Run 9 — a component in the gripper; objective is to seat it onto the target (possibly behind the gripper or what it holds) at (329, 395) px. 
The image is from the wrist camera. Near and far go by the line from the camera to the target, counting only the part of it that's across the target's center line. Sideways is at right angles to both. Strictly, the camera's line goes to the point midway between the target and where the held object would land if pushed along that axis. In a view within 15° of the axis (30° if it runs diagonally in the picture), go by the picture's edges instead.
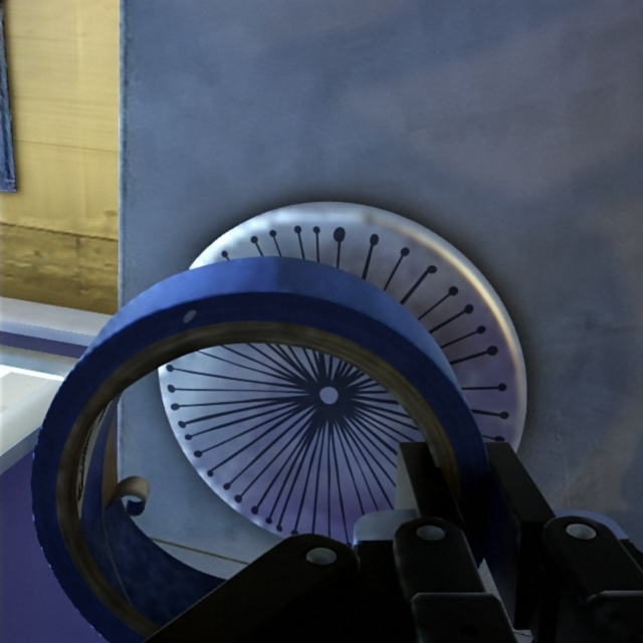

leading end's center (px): (268, 453)
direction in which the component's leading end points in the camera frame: [-0.02, -0.34, 0.94]
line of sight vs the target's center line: 28°
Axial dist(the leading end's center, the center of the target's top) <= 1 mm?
no
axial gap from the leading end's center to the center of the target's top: 34.9 mm
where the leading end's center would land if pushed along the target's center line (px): (307, 392)
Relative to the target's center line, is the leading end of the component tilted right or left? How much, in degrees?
14° left
